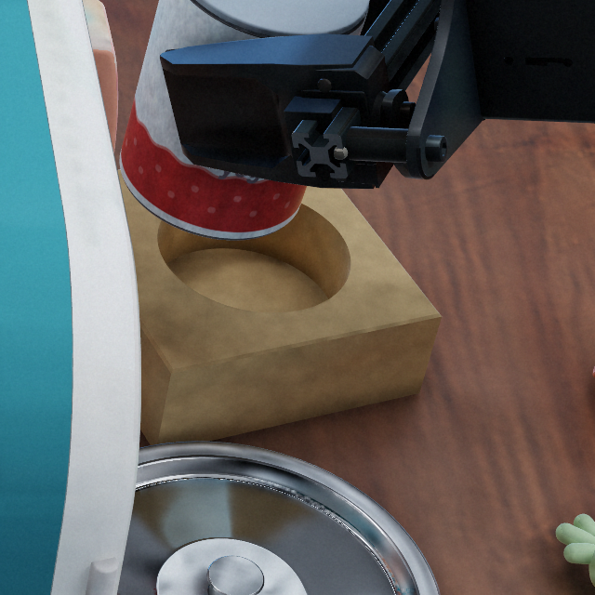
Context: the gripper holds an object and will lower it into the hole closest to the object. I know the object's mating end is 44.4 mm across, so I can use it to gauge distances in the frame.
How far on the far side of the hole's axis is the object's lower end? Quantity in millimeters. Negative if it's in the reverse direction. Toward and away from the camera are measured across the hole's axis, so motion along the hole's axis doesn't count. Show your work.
Leading end at (210, 180), hole at (254, 248)
Gap along the axis ≈ 35.2 mm
Pushed straight in, it lands at (187, 293)
Its miss has a component of 57.7 px closer to the camera
Scale that way ≈ 2.5 px/mm
Offset = 57.7 / 2.5 = 23.1 mm
=> -23.1
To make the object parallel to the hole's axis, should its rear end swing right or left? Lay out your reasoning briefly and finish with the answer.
Leading end at (210, 180)
30 mm back along its center line: (240, 79)
If it were straight, that would be at (230, 75)
The difference has a component of 10.4 px right
At about 4.4 px/mm, that's 10.4 / 4.4 = 2.4 mm
Its rear end leans asin(2.4 / 30) = 5° that way, so its leading end points left
=> Left
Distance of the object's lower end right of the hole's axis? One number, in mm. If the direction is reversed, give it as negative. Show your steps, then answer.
Leading end at (210, 180), hole at (254, 248)
Gap along the axis ≈ 35.2 mm
Pushed straight in, it lands at (187, 293)
Its miss has a component of 56.3 px left
Scale that way ≈ 4.01 px/mm
Offset = 56.3 / 4.01 = 14.0 mm
=> -14.0
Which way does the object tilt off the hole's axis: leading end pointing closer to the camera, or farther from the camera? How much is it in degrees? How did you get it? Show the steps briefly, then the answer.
Leading end at (210, 180)
30 mm back along its center line: (240, 79)
If it were straight, that would be at (230, 75)
The difference has a component of 1.5 px closer to the camera
At about 2.46 px/mm, that's 1.5 / 2.46 = 0.6 mm
Its rear end leans asin(0.6 / 30) = 1° that way, so its leading end points farther from the camera
=> Farther, 1°
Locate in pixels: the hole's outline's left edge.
(158, 228)
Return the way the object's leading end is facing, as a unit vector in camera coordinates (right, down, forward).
[-0.25, 0.73, 0.64]
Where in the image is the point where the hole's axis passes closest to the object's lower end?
(278, 136)
